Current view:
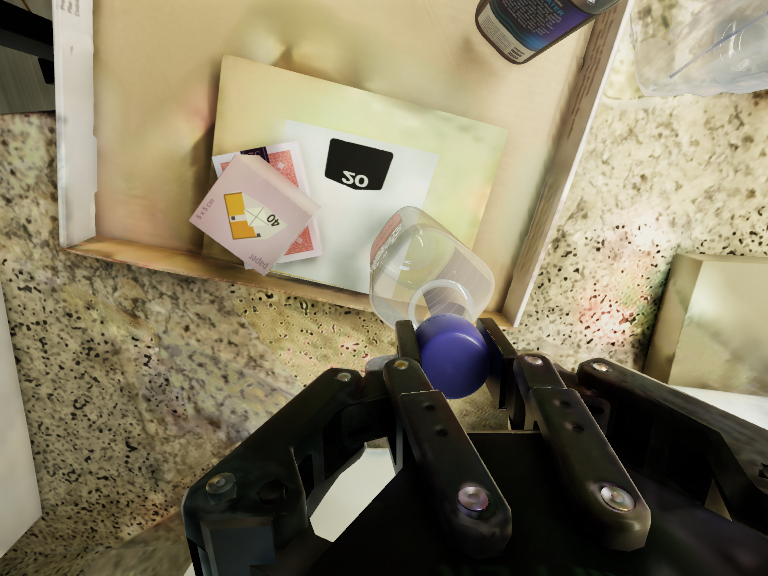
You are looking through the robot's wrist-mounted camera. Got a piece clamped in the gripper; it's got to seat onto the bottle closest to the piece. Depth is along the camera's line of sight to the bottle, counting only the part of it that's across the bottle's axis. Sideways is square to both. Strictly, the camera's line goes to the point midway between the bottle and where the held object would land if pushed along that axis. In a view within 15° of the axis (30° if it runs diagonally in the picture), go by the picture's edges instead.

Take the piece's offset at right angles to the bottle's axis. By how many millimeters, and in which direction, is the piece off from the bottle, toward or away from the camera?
2 mm away from the camera
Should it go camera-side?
Yes.
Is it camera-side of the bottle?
No.
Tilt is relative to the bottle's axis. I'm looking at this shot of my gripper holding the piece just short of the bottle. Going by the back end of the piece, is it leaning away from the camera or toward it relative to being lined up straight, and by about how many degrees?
Toward the camera, 2.4°
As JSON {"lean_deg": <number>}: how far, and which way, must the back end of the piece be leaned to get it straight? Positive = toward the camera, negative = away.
{"lean_deg": -2.4}
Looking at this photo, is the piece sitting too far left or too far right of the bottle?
It's sitting too far left.
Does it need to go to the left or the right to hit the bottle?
right
